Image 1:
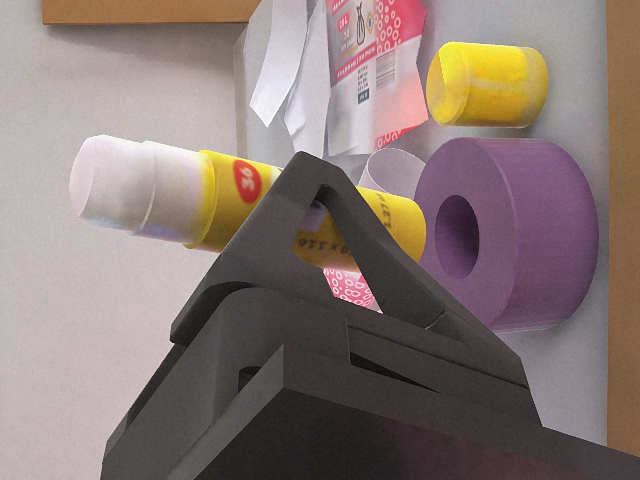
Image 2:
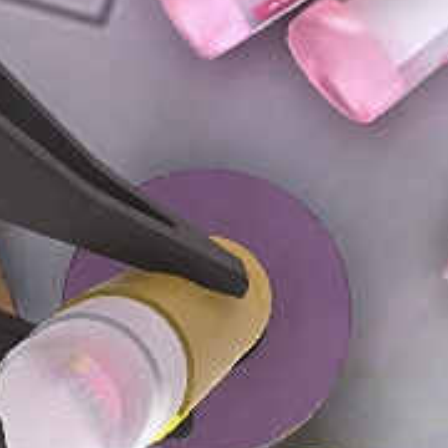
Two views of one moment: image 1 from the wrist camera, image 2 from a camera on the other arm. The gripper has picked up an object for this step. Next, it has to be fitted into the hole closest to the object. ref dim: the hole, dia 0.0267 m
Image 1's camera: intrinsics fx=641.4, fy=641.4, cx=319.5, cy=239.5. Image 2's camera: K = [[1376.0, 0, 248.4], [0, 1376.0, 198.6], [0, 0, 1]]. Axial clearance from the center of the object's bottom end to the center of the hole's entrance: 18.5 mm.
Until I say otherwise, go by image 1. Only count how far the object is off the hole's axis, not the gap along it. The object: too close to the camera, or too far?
Too far
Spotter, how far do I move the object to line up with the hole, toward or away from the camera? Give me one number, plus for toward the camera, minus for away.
+2.1 mm
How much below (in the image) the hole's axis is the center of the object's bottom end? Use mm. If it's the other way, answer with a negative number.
-0.5
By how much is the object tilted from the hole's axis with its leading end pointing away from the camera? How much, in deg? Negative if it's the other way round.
16
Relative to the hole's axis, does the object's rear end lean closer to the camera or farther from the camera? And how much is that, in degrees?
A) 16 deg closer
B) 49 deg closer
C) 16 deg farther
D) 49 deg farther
A
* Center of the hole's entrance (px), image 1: (455, 237)
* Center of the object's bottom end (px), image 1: (399, 238)
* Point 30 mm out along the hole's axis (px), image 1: (367, 240)
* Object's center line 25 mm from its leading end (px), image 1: (334, 225)
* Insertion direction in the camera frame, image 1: [0.94, -0.04, 0.33]
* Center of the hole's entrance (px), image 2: (205, 310)
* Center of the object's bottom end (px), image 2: (210, 297)
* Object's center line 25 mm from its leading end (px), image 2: (181, 319)
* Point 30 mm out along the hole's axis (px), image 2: (196, 293)
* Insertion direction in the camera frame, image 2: [0.03, 0.19, 0.98]
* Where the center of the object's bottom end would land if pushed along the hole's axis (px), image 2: (215, 307)
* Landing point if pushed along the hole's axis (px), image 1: (452, 235)
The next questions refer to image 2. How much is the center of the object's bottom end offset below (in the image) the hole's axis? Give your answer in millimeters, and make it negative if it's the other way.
-0.5
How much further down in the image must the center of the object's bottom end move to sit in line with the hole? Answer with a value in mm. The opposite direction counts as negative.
0.5
